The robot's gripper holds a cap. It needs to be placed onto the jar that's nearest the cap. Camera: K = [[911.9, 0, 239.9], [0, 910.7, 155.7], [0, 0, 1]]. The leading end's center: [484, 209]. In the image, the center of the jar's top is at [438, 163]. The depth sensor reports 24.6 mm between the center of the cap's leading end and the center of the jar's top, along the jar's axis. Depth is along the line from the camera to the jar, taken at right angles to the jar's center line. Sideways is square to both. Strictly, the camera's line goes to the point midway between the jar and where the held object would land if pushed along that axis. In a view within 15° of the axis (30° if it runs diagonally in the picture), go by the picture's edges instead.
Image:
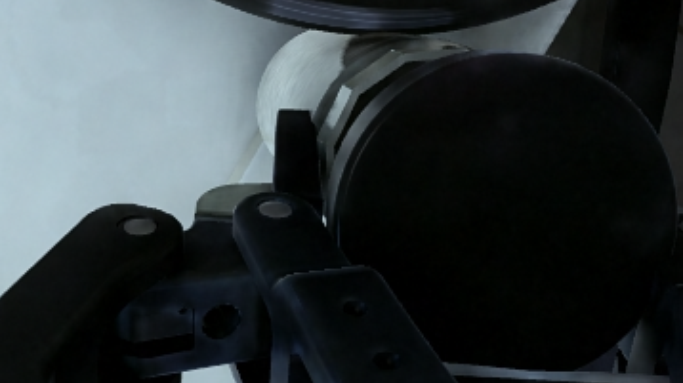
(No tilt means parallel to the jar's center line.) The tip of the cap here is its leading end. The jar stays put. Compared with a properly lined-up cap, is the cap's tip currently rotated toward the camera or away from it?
The tip is rotated 5° away from the camera.

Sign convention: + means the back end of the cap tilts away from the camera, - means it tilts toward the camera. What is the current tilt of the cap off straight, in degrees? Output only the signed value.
-5

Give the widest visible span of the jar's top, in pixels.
233 px

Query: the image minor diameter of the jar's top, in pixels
216 px

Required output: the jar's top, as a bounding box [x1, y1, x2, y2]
[325, 48, 549, 273]

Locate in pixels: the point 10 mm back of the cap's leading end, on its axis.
[504, 226]

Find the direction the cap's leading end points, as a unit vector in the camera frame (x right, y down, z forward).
[0.00, -0.16, 0.99]

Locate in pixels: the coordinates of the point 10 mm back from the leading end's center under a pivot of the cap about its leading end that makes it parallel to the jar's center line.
[512, 227]

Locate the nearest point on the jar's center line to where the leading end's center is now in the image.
[494, 195]

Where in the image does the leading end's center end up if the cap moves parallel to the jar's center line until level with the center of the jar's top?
[430, 174]
